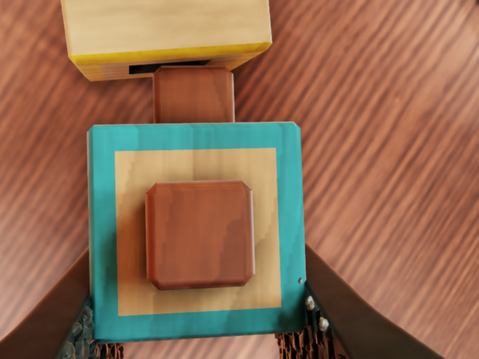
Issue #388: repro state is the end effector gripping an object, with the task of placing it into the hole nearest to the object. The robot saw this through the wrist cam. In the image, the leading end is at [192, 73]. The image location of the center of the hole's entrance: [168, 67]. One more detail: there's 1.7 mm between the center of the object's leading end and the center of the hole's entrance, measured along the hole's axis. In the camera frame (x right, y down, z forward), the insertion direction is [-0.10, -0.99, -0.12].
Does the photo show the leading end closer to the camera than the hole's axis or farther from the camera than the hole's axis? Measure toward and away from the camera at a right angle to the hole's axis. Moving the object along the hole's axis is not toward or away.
Closer
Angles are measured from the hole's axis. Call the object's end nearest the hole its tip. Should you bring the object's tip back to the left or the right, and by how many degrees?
The left, 5°
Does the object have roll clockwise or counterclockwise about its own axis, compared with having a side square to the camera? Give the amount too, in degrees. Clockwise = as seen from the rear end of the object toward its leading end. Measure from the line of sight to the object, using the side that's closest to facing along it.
Clockwise, 1°
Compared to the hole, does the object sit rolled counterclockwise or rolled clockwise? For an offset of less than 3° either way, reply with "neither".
Counterclockwise
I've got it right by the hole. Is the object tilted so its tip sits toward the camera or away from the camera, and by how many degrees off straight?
Tip away from the camera, 9°
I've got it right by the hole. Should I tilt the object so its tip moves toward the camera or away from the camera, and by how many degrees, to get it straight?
Tip toward the camera, 9°
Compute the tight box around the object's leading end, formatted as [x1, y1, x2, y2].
[151, 63, 233, 82]
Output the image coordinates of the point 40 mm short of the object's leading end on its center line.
[199, 299]
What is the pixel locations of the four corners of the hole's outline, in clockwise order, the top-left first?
[128, 65], [212, 59], [200, 69], [128, 74]
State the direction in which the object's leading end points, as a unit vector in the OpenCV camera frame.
[-0.03, -1.00, 0.04]
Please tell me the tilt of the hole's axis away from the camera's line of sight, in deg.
84°
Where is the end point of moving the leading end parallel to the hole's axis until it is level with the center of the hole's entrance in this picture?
[191, 63]
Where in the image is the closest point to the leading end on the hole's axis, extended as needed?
[169, 77]
